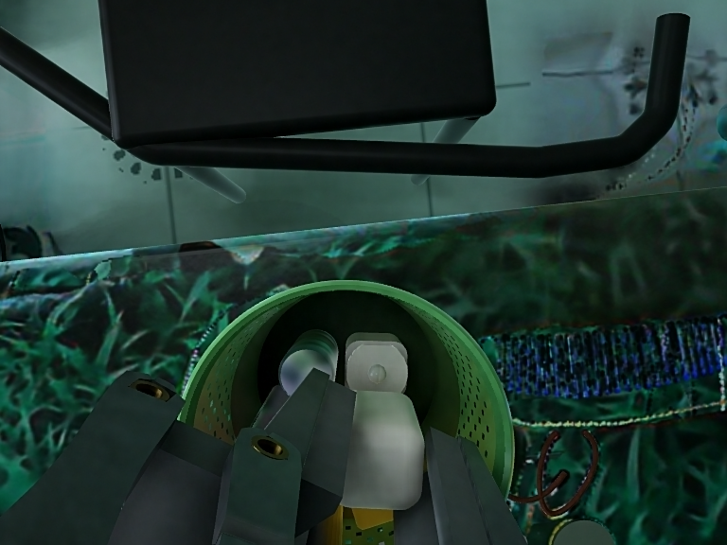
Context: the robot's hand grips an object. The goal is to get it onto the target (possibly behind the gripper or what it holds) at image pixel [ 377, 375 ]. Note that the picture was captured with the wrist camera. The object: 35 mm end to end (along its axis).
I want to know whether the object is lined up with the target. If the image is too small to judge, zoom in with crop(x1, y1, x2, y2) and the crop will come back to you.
crop(290, 340, 460, 510)
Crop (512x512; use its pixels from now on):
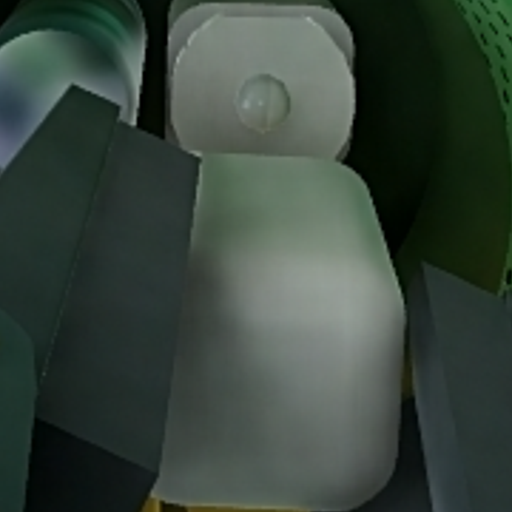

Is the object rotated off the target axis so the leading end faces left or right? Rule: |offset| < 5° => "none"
none

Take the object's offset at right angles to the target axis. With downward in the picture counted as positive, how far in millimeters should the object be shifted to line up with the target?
-9 mm

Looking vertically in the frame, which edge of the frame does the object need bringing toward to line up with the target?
The top edge

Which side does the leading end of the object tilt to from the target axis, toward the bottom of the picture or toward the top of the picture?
up

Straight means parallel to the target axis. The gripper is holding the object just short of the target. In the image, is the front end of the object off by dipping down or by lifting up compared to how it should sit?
up

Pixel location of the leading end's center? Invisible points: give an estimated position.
[253, 261]

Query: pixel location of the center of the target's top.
[264, 107]

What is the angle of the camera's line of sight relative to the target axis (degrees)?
10

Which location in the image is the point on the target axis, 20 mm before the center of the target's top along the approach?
[273, 141]

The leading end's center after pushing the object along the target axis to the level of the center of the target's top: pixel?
[242, 191]
